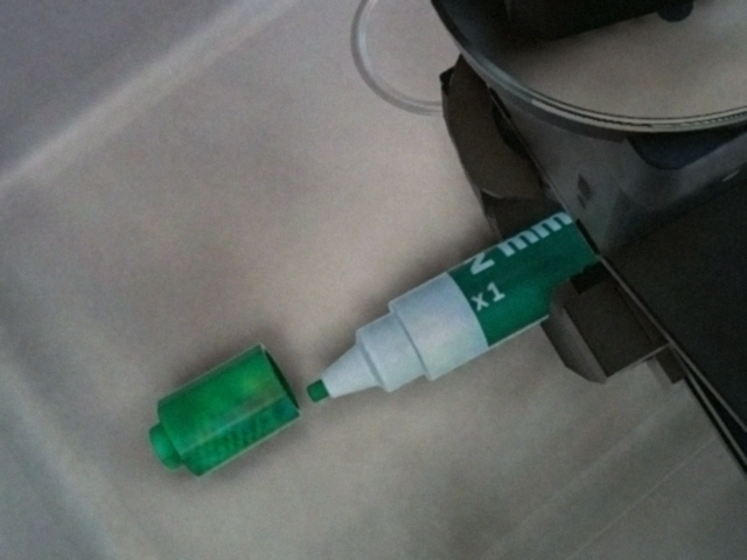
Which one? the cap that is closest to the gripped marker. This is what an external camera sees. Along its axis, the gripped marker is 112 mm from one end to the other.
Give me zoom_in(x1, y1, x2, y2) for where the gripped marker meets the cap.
zoom_in(230, 240, 500, 510)
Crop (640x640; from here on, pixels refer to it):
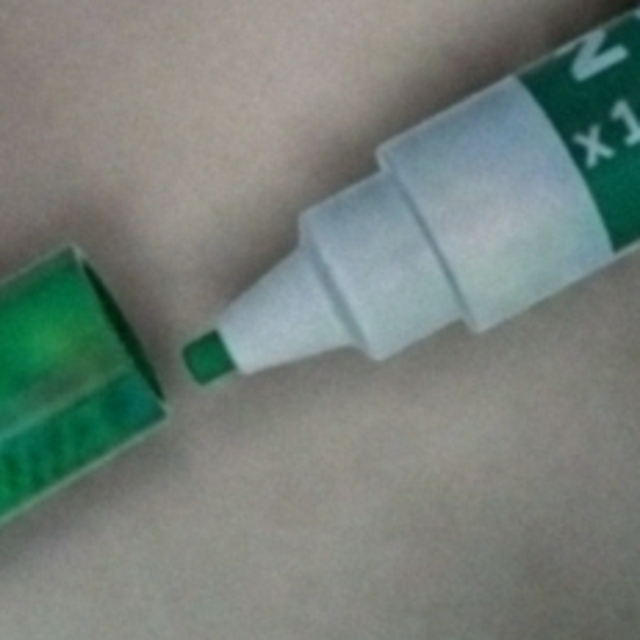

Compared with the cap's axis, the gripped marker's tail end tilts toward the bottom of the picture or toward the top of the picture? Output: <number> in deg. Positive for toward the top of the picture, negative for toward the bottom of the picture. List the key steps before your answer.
Leading end at x=189, y=368
30 mm back along its center line: x=511, y=194
If it were straight, that would be at x=505, y=183
The difference has a component of 13.3 px toward the bottom of the picture
At about 12.17 px/mm, that's 13.3 / 12.17 = 1.1 mm
Its tail end leans asin(1.1 / 30) = 2° that way, so its leading end points toward the top of the picture
Final answer: -2
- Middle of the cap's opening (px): x=123, y=330
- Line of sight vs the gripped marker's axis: 86°
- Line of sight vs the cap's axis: 85°
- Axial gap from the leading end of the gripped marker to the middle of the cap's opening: 3.4 mm
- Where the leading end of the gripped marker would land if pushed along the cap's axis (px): x=152, y=390
